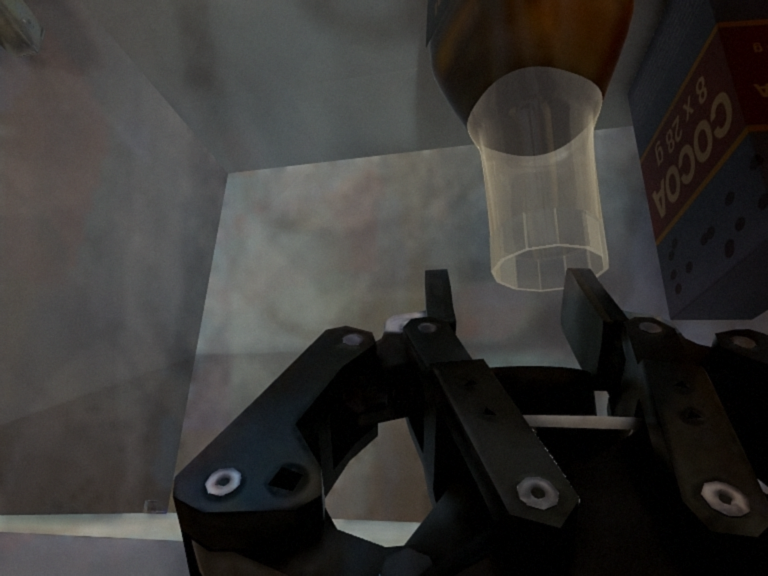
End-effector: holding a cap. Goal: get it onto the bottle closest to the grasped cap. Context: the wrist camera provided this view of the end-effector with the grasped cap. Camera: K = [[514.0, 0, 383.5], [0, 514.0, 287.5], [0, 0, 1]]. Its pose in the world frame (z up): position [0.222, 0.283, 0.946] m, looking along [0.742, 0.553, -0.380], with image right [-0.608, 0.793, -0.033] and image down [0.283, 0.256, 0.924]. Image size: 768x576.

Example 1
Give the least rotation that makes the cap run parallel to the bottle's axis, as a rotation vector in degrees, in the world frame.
[4, -3, 0]
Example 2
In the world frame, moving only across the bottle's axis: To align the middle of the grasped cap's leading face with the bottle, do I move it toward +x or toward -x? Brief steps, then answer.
Move to the right ≈ 11.8 mm, along [-0.81, 0.59, 0.00]
Move away from the viewer ≈ 3.1 mm, along [0.59, 0.81, 0.00]
x: 11.8 × -0.81 + 3.1 × 0.59 = -7.7 mm
So: -x
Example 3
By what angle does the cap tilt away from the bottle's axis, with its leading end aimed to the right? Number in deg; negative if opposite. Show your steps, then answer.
Leading end at (516, 376)
10 mm back along its center line: (518, 412)
If it were straight, that would be at (518, 411)
The difference has a component of 0.3 px to the left
At about 3.64 px/mm, that's 0.3 / 3.64 = 0.1 mm
Its tail end leans asin(0.1 / 10) = 1° that way, so its leading end points to the right
So: 1
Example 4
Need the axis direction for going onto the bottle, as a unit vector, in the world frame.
[0.00, 0.00, -1.00]
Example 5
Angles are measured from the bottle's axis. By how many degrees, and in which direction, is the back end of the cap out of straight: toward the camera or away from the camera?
5°, away from the camera
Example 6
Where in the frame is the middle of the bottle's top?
(548, 270)
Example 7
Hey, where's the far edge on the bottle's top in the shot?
(548, 291)
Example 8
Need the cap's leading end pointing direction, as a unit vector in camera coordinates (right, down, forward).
[0.01, -0.96, 0.30]
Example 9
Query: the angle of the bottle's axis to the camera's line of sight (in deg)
66
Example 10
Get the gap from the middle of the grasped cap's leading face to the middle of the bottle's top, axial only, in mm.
34.0
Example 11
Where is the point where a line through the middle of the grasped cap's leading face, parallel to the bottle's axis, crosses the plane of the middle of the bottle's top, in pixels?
(509, 269)
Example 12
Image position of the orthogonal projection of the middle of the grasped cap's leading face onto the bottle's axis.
(559, 377)
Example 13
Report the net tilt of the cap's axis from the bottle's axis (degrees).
5
